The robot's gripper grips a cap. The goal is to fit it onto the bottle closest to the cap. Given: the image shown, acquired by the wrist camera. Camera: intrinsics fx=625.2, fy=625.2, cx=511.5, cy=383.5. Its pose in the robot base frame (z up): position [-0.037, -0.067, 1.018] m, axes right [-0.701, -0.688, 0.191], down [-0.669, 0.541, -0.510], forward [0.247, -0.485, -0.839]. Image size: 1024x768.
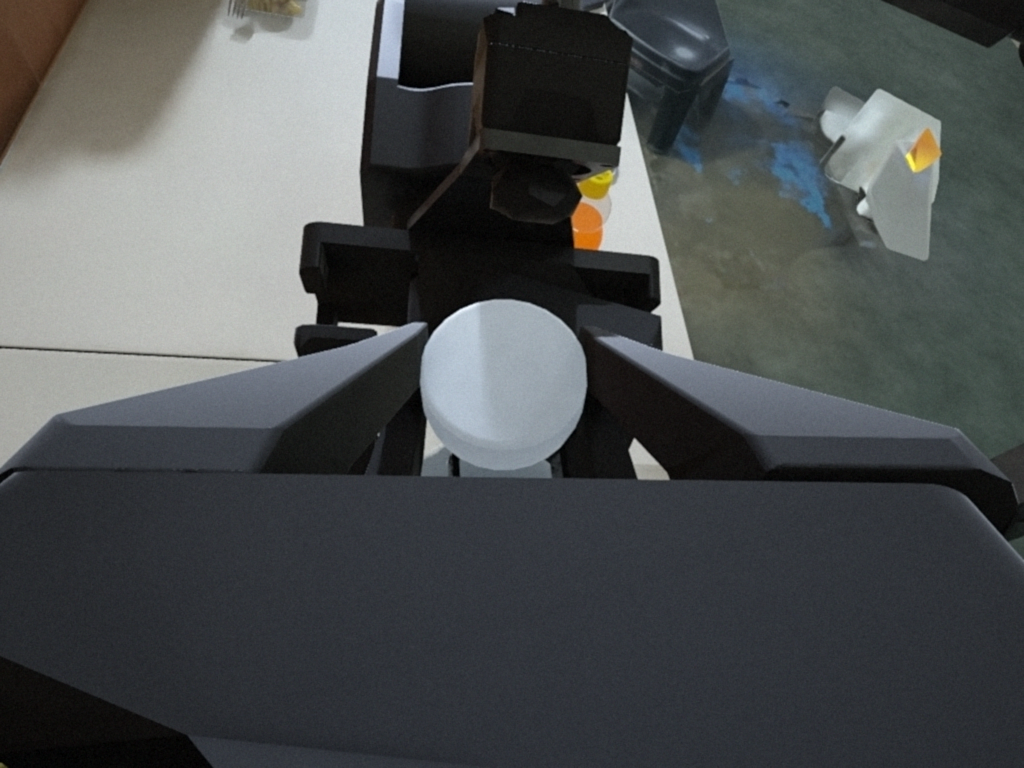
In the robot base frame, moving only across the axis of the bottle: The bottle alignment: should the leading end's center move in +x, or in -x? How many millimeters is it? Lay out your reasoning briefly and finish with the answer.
Move right ≈ 6.9 mm, along [-0.91, -0.42, 0.00]
Move away from the camera ≈ -8.4 mm, along [0.42, -0.91, 0.00]
x: 6.9 × -0.91 + -8.4 × 0.42 = -9.8 mm
Final answer: -x, 9.8 mm
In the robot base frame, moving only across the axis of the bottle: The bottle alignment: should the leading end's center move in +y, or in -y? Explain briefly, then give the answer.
Move right ≈ 6.9 mm, along [-0.91, -0.42, 0.00]
Move away from the camera ≈ -8.4 mm, along [0.42, -0.91, 0.00]
y: 6.9 × -0.42 + -8.4 × -0.91 = 4.7 mm
Final answer: +y
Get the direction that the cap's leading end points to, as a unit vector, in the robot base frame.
[-0.04, -0.18, -0.98]
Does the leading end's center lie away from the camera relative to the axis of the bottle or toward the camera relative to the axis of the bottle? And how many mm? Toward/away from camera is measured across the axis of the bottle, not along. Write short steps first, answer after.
Leading end at (502, 396), bottle at (511, 468)
Gap along the axis ≈ 10.1 mm
Pushed straight on, it lands at (493, 420)
Its miss has a component of 37.1 px away from the camera
Scale that way ≈ 4.43 px/mm
Offset = 37.1 / 4.43 = 8.4 mm
Final answer: away, 8.4 mm
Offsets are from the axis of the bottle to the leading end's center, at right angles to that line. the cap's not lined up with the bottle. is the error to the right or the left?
to the left
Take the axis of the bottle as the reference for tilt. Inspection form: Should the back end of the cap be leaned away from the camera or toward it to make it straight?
The back end should be leaned 9° away from the camera.
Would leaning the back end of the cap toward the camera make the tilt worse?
Yes
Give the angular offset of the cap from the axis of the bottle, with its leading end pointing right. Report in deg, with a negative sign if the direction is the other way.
6
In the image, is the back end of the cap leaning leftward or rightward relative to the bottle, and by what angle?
Leftward, 6°
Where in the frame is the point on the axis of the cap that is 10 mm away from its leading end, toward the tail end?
(504, 372)
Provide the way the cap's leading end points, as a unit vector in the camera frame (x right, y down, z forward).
[-0.04, 0.43, 0.90]
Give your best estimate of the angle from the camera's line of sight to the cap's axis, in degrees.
24°
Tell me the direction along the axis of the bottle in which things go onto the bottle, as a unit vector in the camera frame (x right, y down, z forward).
[-0.19, 0.51, 0.84]
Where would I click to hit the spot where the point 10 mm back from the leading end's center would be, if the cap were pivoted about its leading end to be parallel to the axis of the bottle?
(512, 368)
